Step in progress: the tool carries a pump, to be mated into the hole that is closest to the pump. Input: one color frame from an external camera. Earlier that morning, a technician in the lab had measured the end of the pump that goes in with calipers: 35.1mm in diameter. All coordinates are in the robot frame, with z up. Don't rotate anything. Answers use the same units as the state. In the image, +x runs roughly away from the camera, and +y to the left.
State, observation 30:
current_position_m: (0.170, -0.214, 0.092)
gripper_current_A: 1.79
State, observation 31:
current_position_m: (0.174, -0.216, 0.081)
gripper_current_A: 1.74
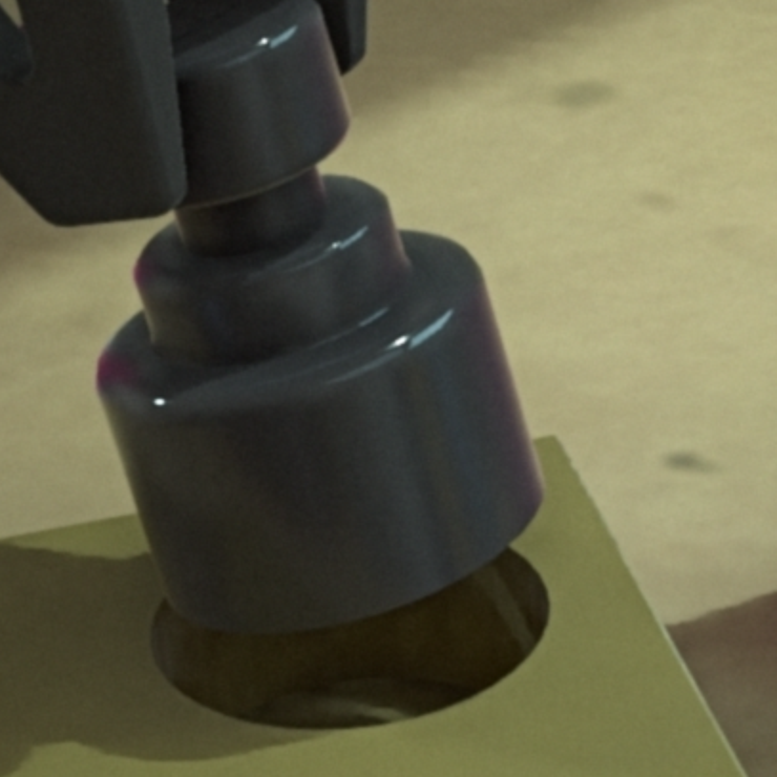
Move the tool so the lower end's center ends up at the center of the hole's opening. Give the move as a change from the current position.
(-0.002, 0.001, -0.008)
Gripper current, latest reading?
1.74 A
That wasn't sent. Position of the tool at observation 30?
(0.170, -0.214, 0.092)
